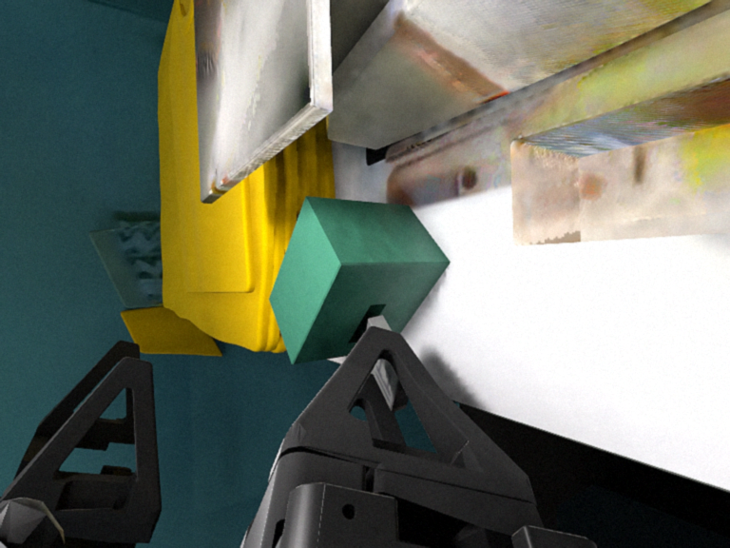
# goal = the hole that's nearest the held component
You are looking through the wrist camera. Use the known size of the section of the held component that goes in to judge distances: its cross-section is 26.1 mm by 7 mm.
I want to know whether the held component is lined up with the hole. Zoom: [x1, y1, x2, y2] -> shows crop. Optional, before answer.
[300, 300, 440, 440]
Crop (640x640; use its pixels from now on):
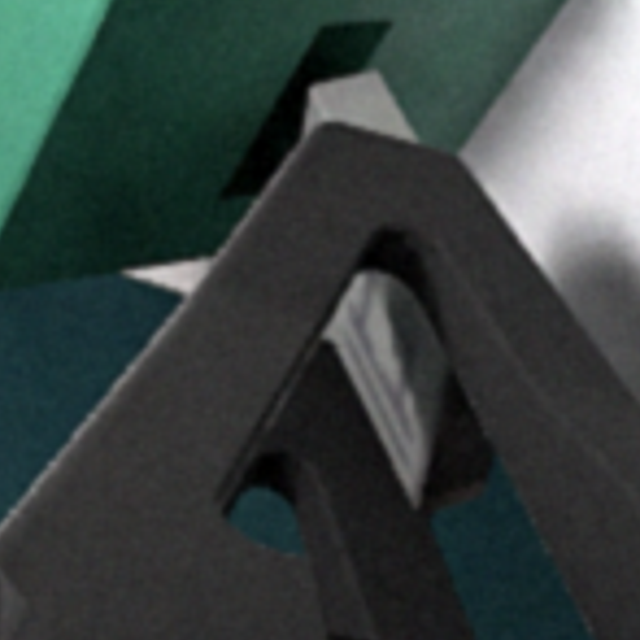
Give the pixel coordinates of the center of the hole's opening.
(303, 112)
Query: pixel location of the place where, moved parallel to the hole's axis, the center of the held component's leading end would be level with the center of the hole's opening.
(310, 124)
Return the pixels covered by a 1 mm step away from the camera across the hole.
4.8
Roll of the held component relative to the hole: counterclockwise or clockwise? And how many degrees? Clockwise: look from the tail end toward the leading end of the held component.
counterclockwise, 16°
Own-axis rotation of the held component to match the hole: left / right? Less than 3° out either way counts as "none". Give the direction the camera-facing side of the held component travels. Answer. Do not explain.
right
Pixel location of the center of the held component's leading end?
(328, 158)
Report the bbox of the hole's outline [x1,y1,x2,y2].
[217, 19, 395, 199]
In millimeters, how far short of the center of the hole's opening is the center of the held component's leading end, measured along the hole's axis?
4 mm
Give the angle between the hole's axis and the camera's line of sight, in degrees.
61°
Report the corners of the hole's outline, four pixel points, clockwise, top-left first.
(321, 25), (395, 19), (287, 190), (217, 199)
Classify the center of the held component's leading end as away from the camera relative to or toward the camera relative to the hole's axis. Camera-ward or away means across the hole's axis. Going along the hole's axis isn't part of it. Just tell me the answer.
away
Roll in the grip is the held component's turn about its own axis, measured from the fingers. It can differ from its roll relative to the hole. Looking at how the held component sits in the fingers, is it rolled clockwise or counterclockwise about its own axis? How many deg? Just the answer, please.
counterclockwise, 16°
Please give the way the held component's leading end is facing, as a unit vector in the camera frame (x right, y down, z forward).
[-0.37, -0.66, 0.66]
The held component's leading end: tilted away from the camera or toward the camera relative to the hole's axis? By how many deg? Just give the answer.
away, 6°
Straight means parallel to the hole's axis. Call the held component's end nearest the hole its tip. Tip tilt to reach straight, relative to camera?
6° toward the camera.
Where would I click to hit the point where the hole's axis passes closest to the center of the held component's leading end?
(321, 147)
